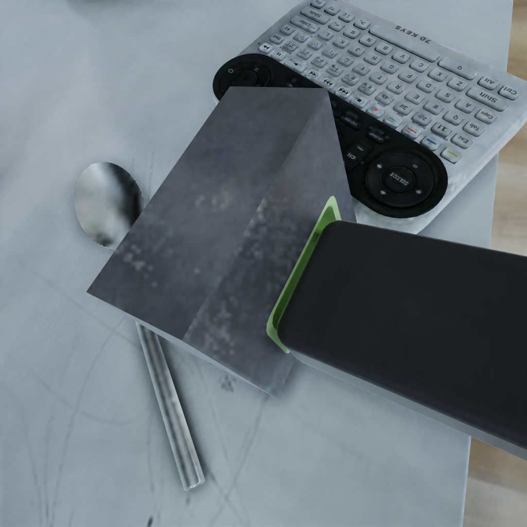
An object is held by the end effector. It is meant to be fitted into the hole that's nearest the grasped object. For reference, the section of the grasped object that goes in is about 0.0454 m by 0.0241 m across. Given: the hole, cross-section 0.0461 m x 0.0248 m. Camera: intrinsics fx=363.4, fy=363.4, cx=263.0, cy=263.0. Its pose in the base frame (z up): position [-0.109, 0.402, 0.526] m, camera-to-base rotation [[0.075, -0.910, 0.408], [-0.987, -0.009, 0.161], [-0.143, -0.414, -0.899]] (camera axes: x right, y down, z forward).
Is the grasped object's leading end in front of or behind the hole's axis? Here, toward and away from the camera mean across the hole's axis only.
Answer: in front
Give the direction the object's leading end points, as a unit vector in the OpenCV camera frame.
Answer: [-0.82, -0.25, 0.51]
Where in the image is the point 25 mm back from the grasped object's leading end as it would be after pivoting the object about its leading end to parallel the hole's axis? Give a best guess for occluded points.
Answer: [381, 310]
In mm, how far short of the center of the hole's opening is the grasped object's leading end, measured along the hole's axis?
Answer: 1.0 mm
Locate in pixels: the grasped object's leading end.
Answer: [307, 286]
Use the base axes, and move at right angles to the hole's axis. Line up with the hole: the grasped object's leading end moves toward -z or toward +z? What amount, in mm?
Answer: 0.4 mm -z
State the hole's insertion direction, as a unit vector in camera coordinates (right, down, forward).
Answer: [-0.83, -0.26, 0.50]
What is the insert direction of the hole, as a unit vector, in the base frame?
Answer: [0.38, 0.90, -0.22]
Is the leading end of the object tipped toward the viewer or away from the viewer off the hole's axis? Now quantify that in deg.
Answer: 1° away
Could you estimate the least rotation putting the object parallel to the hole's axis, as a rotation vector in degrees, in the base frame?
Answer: [1, 0, 0]
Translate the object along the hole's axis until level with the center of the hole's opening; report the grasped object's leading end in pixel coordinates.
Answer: [305, 285]
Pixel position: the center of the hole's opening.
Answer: [310, 275]
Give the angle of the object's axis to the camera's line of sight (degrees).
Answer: 67
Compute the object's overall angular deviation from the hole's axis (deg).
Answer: 1
